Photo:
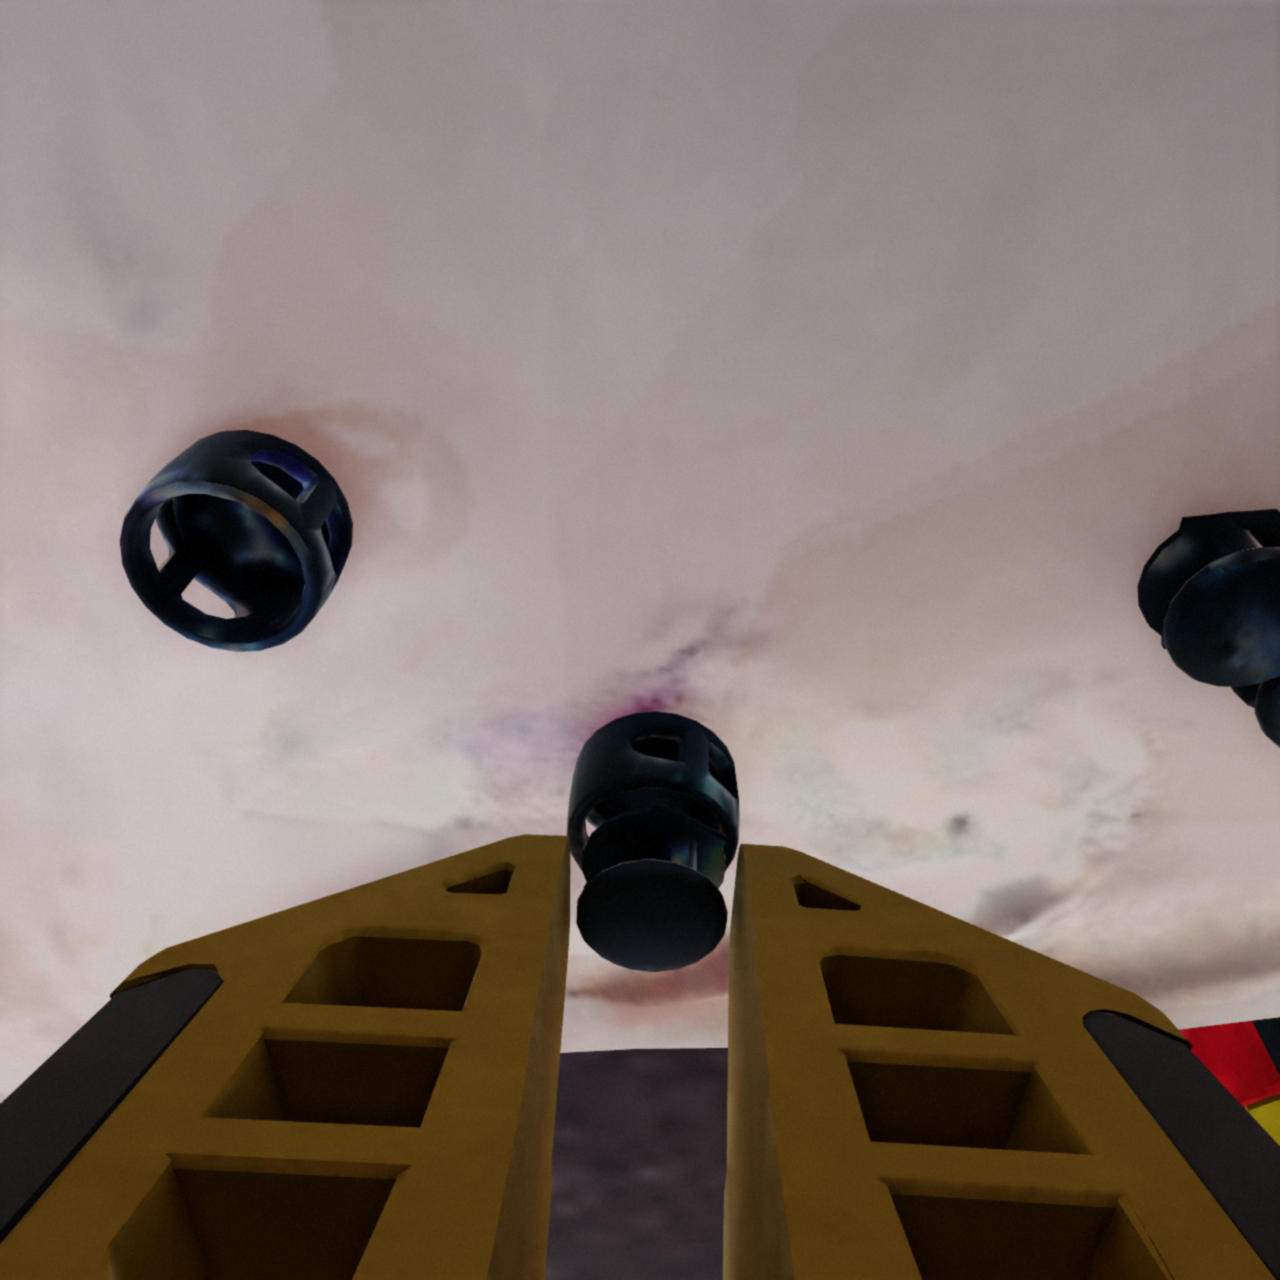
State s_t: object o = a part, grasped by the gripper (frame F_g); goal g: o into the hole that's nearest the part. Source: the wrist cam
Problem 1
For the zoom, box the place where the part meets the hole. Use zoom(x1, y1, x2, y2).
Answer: zoom(510, 770, 780, 1040)
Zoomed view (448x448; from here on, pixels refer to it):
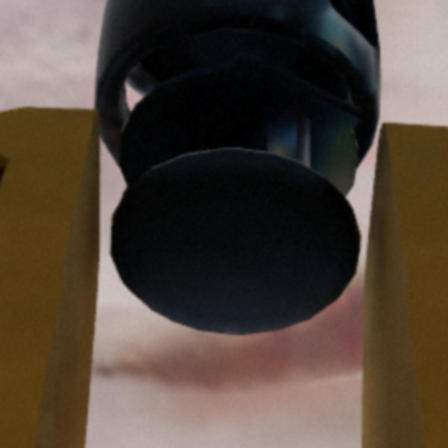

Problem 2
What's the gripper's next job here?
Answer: It's lined up and straight, so guide it straight in.

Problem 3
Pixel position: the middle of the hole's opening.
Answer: x=235, y=122

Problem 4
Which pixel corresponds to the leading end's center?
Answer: x=238, y=149

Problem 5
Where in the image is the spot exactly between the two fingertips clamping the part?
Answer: x=236, y=171

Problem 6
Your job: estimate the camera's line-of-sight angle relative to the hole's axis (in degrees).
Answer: 45°

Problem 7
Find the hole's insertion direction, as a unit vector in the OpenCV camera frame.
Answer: [0.05, -0.55, 0.83]

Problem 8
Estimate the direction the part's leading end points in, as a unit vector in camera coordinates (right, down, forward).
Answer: [0.04, -0.57, 0.82]

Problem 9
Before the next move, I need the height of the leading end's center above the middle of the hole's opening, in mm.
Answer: 2.1 mm

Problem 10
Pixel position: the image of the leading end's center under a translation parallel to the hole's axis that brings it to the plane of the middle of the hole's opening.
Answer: x=239, y=122

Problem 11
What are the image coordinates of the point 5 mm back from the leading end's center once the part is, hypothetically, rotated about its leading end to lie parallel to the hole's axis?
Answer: x=235, y=217
